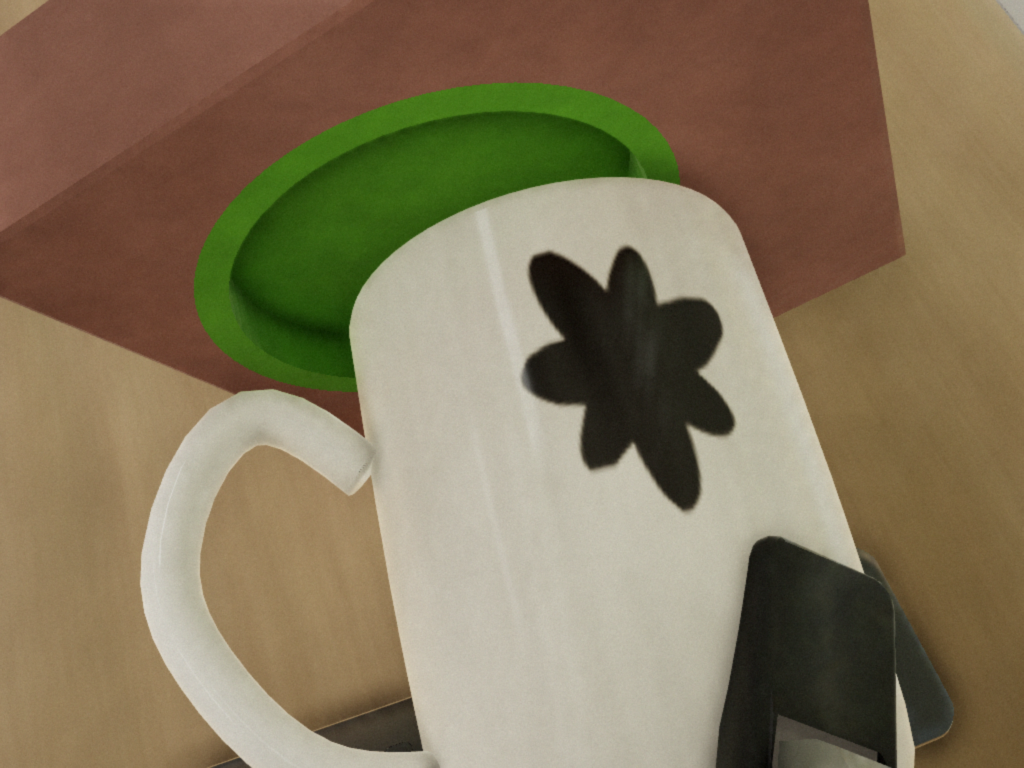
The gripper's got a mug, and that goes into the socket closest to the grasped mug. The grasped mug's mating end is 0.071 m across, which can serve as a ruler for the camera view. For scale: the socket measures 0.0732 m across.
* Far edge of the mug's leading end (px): (566, 376)
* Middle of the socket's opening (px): (448, 267)
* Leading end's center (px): (546, 299)
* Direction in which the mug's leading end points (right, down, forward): [-0.21, -0.89, 0.41]
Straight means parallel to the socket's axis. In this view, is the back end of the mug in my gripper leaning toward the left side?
Yes
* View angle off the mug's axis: 61°
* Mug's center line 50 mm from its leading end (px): (617, 568)
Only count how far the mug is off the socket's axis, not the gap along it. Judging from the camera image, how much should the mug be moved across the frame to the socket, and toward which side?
14.4 mm toward the left
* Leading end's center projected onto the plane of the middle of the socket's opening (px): (536, 273)
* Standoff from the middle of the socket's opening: 5.8 mm
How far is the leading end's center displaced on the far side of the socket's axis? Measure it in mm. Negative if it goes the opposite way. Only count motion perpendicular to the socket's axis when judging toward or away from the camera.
+11.3
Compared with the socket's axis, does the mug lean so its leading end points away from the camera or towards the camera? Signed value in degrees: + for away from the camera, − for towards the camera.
-1
